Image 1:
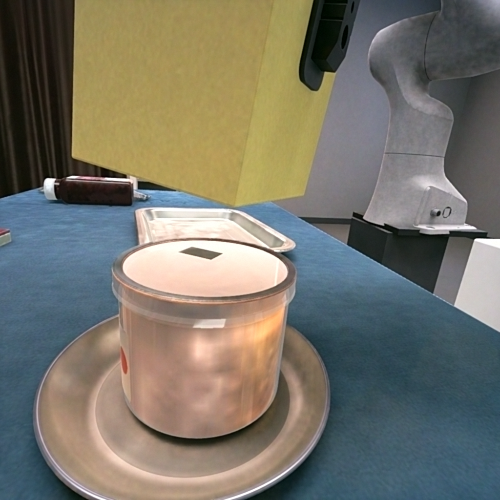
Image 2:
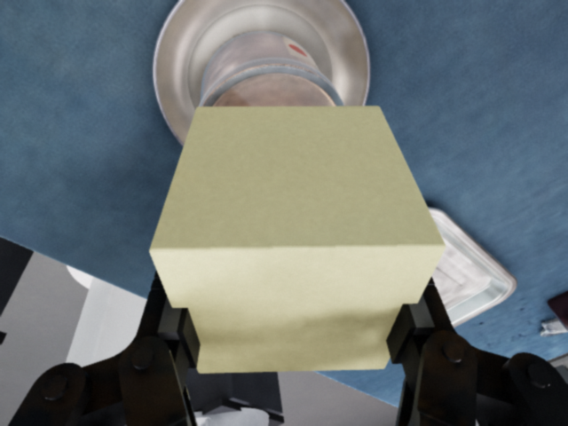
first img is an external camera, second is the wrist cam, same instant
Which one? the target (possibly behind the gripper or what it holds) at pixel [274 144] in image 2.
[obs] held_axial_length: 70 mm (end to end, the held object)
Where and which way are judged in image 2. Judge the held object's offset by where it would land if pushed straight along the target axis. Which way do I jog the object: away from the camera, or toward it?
away
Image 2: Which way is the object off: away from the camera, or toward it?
toward
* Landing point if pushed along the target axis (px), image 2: [276, 136]
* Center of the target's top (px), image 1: [208, 260]
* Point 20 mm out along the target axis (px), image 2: [279, 165]
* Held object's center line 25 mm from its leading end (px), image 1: [213, 116]
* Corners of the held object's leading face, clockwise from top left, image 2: [196, 105], [380, 105], [353, 231], [218, 233]
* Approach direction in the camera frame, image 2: [-0.15, -0.66, 0.73]
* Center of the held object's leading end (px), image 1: [203, 179]
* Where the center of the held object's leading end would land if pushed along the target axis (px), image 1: [200, 262]
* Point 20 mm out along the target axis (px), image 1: [210, 219]
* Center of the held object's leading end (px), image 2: [287, 179]
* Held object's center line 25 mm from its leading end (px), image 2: [289, 218]
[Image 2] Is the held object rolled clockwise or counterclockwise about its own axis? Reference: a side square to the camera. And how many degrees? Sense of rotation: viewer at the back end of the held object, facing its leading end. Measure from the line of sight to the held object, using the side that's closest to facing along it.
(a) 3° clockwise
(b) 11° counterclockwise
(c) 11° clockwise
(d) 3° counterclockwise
a
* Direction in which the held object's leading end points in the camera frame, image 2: [-0.03, -0.69, 0.72]
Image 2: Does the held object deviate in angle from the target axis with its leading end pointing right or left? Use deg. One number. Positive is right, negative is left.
7
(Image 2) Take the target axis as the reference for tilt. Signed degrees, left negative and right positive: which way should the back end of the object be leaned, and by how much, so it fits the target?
+7°
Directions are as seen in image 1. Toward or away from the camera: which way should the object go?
Away from the camera
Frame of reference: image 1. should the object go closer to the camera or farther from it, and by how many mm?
farther from the camera, 3.1 mm
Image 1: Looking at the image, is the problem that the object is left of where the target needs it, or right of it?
It's left of it.
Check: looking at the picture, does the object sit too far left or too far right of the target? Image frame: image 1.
Too far left
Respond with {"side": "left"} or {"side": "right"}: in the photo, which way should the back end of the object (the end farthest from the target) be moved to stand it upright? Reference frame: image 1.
{"side": "left"}
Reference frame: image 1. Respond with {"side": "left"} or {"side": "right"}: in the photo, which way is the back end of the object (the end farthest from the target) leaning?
{"side": "right"}
